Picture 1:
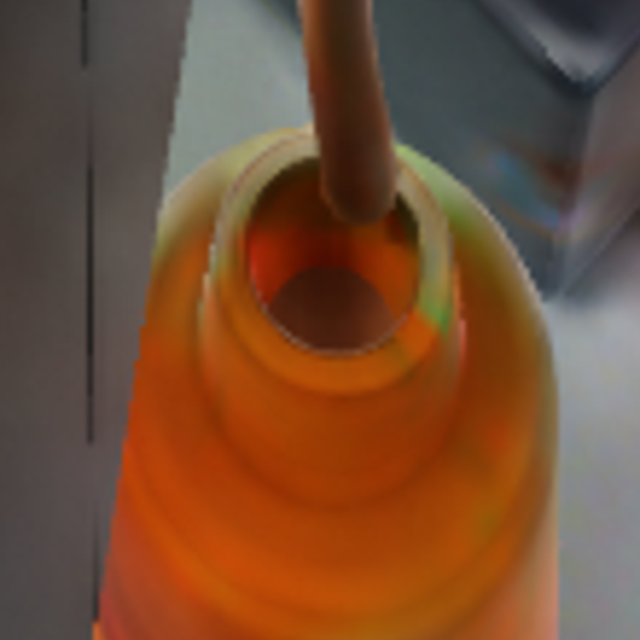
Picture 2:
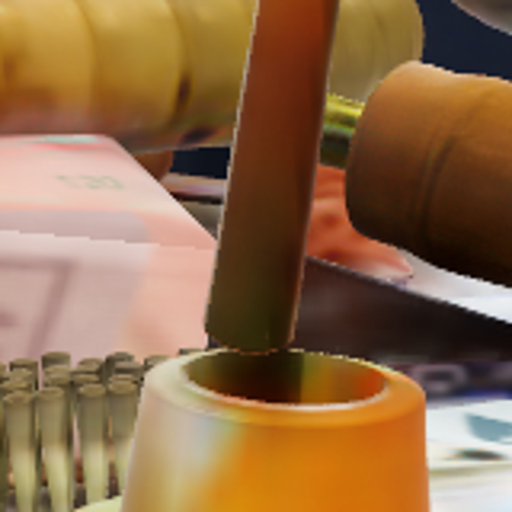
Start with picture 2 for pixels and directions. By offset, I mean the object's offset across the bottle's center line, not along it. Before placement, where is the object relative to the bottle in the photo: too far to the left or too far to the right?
It's too far to the left.
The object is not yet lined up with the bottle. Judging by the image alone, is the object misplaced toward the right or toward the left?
Toward the left
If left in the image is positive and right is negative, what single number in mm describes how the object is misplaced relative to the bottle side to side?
+3.3 mm
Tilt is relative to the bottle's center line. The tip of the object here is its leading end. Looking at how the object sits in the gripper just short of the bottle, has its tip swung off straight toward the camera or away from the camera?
Its tip has swung 4° away from the camera.
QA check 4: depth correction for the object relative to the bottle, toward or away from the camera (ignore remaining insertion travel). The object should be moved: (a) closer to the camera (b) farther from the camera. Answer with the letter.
a
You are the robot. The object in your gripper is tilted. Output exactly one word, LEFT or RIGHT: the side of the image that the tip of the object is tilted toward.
LEFT
